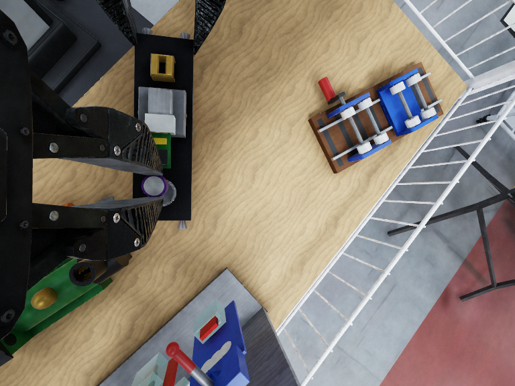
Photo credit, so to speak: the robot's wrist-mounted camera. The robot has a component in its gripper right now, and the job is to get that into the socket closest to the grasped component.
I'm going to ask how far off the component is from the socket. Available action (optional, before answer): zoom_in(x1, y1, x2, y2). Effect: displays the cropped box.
zoom_in(100, 150, 200, 250)
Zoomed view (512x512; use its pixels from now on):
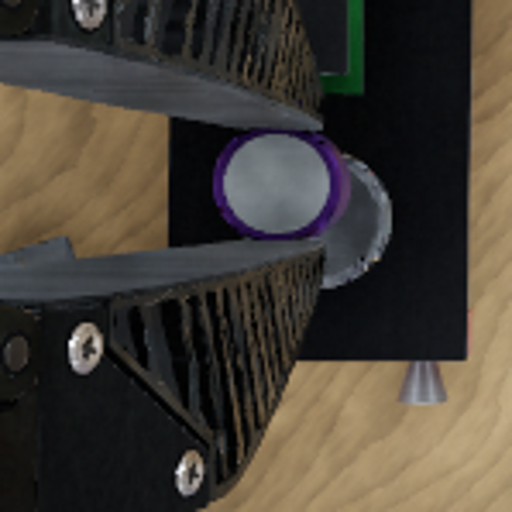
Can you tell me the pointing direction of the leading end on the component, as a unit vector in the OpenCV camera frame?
[-0.18, -0.01, 0.98]
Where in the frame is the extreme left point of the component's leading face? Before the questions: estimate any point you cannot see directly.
(228, 184)
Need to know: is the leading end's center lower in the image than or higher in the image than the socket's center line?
higher
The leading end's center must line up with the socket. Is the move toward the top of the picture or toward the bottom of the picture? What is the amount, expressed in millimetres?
down, 5.4 mm
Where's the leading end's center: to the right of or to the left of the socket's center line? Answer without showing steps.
left
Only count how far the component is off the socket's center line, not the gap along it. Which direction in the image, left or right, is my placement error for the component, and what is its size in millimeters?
Left, 1.5 mm
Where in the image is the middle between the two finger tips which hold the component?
(291, 184)
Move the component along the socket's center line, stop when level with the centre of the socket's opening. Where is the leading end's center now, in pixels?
(304, 185)
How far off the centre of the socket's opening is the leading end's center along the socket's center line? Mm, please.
Unclear from nearly end-on: probably 8 to 32 mm. A side view would settle it.
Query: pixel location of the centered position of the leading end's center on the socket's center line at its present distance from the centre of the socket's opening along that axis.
(300, 219)
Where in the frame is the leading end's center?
(290, 184)
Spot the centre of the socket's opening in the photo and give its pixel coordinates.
(314, 218)
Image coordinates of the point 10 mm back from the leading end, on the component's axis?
(277, 183)
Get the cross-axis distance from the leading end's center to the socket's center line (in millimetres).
5.6 mm
